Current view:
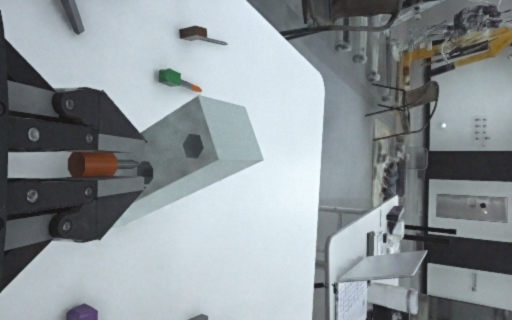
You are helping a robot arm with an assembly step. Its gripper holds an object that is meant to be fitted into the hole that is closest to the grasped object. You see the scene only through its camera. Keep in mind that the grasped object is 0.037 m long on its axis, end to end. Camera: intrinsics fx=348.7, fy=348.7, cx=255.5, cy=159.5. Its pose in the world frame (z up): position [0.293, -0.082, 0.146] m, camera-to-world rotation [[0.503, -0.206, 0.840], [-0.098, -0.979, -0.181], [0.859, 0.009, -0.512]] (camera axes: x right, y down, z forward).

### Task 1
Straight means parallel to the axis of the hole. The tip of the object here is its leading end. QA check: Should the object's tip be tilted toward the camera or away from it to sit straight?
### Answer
The tip should be tilted 3° toward the camera.
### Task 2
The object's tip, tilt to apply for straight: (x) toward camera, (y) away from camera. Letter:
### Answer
x
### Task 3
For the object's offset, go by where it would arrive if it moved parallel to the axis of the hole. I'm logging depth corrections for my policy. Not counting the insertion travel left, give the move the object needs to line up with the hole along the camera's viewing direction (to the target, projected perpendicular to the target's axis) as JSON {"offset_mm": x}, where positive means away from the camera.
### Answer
{"offset_mm": 4}
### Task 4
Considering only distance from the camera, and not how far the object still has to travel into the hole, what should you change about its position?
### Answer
Move it farther from the camera
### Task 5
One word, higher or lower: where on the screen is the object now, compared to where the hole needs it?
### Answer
higher
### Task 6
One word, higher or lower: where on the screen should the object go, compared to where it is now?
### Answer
lower
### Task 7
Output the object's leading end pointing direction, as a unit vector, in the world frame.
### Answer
[0.98, -0.21, -0.06]
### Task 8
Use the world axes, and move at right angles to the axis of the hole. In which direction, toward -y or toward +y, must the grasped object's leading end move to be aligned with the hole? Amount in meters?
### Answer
-y, 0.005 m
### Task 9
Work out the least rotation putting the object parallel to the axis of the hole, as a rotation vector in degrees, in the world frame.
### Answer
[-1, -3, 0]
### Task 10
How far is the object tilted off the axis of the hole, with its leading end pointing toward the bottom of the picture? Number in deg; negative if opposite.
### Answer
0
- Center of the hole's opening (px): (144, 173)
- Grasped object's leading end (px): (138, 164)
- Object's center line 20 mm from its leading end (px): (107, 164)
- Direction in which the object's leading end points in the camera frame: [0.46, 0.01, 0.89]
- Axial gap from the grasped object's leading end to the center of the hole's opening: 0.008 m
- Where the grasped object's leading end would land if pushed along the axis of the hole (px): (149, 164)
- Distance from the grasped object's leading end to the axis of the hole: 0.006 m
